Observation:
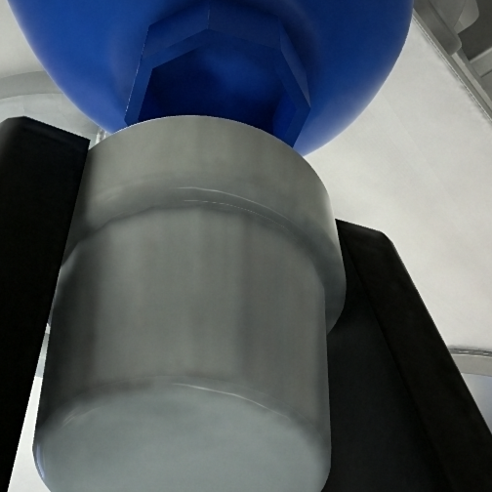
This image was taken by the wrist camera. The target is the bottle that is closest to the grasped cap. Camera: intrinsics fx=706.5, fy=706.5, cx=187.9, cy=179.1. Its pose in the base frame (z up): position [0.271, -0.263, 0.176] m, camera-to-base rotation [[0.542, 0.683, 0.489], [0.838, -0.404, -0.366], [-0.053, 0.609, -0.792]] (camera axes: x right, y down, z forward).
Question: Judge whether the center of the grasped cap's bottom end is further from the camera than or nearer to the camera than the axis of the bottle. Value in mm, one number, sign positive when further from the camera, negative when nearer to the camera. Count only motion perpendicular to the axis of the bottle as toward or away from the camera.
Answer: 2
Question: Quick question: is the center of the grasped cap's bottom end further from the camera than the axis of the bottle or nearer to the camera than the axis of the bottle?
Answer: Further
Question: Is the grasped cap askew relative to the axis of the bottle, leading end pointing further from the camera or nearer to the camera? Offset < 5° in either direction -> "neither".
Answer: neither
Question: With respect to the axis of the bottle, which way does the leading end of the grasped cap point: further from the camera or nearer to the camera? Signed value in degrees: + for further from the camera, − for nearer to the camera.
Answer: 0.4
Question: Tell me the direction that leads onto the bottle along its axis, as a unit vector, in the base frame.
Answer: [0.00, 0.00, -1.00]
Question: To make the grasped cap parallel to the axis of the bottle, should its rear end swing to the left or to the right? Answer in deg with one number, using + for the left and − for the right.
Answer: 0.3
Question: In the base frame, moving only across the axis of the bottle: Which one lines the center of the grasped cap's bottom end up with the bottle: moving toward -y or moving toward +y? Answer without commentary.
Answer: +y
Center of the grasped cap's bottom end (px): (193, 230)
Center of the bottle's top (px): (216, 115)
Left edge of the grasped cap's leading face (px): (55, 222)
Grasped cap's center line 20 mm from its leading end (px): (180, 425)
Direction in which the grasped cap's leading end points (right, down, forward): [0.05, -0.60, 0.80]
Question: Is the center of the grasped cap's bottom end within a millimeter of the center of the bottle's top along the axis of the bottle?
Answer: No
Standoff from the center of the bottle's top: 16 mm
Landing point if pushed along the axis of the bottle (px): (200, 130)
